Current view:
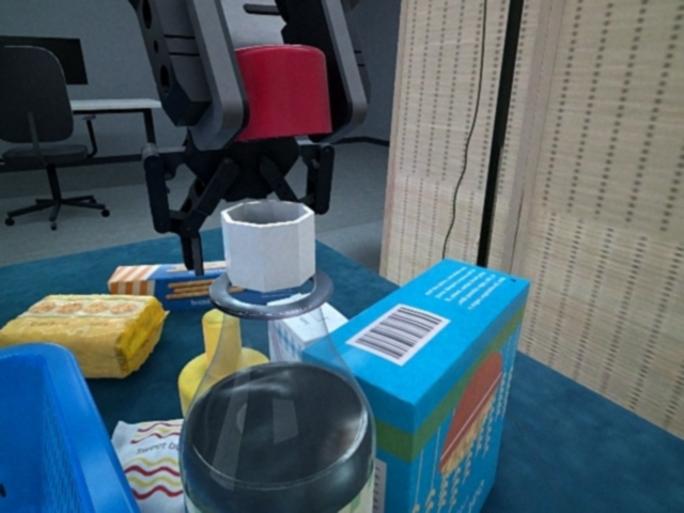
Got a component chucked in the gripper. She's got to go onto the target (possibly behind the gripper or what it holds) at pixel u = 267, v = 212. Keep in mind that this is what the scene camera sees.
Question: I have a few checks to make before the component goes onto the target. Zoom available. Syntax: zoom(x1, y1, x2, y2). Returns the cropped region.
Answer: zoom(170, 20, 440, 290)
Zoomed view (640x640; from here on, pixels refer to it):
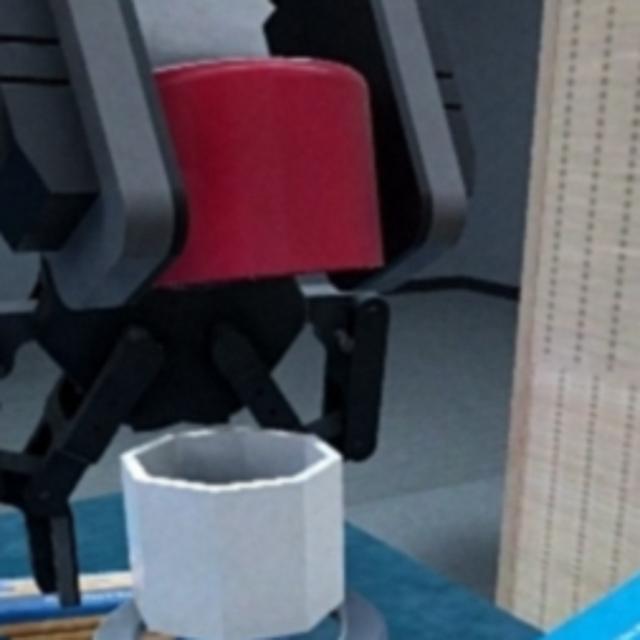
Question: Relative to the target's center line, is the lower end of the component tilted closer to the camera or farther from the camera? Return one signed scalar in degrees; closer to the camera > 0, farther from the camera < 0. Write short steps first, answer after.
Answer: If it were straight, the component would be seen about 83° from end-on
It's seen about 91° from end-on
Its top leans 91 - 83 = 8° farther from the camera, so its lower end points closer to the camera
So: 8
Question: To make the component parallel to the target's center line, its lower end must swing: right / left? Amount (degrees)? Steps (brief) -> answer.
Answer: Lower end at (256, 277)
20 mm back along its center line: (234, 91)
If it were straight, that would be at (248, 88)
The difference has a component of 13.6 px left
At about 9.18 px/mm, that's 13.6 / 9.18 = 1.5 mm
Its top leans asin(1.5 / 20) = 4° that way, so its lower end points right
So: 4° left
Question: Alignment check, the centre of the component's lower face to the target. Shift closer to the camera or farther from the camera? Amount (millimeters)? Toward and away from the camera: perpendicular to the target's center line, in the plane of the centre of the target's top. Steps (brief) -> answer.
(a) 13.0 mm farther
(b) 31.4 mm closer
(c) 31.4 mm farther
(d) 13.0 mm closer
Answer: Lower end at (256, 277), target at (231, 456)
Gap along the axis ≈ 17.5 mm
Pushed straight on, it lands at (262, 424)
Its miss has a component of 30.5 px farther from the camera
Scale that way ≈ 2.34 px/mm
Offset = 30.5 / 2.34 = 13.0 mm
So: d
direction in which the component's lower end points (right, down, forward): [0.09, 0.96, 0.25]
